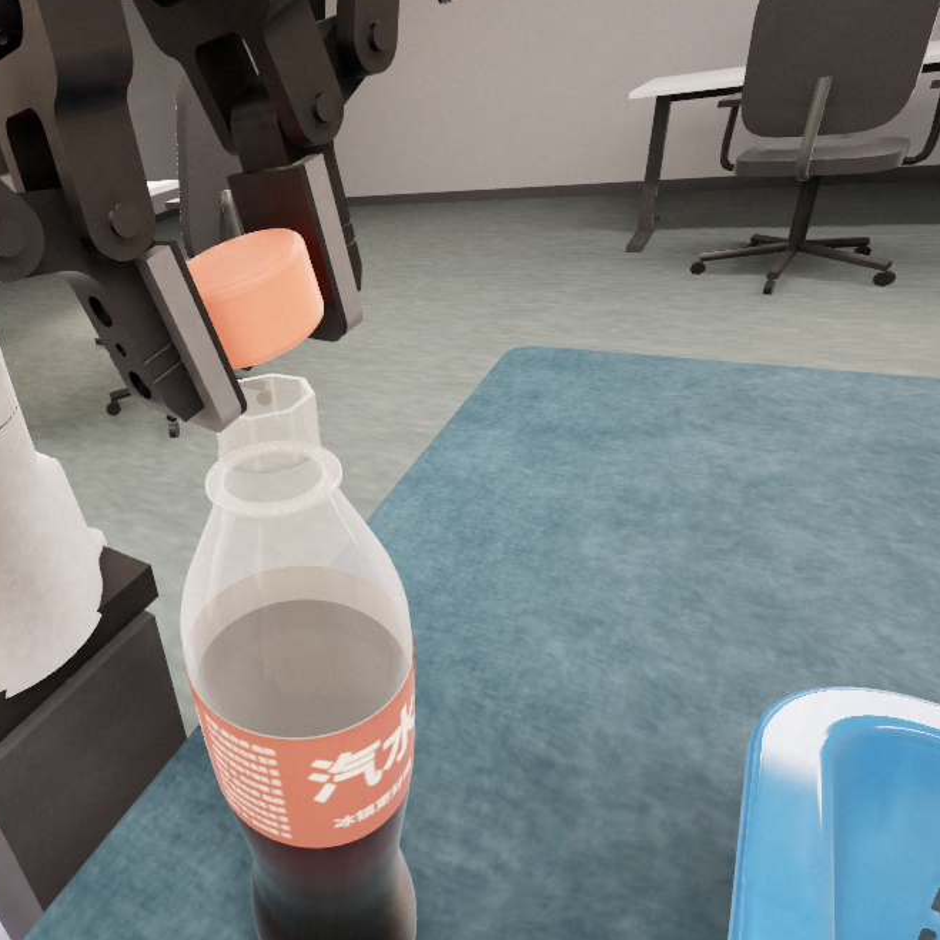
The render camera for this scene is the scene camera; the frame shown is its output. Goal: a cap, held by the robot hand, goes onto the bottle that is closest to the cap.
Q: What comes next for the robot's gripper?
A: Tilt the cap's top 12.7° to the right and 5.6° away from the viewer, pivoting on its lower end. Move the cap 3.7 mm away from the viewer. Then push it straight on.
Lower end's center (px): (257, 333)
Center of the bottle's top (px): (261, 394)
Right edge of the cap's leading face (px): (325, 309)
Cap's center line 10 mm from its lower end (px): (241, 290)
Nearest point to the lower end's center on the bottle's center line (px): (252, 328)
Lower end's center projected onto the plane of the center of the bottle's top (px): (266, 401)
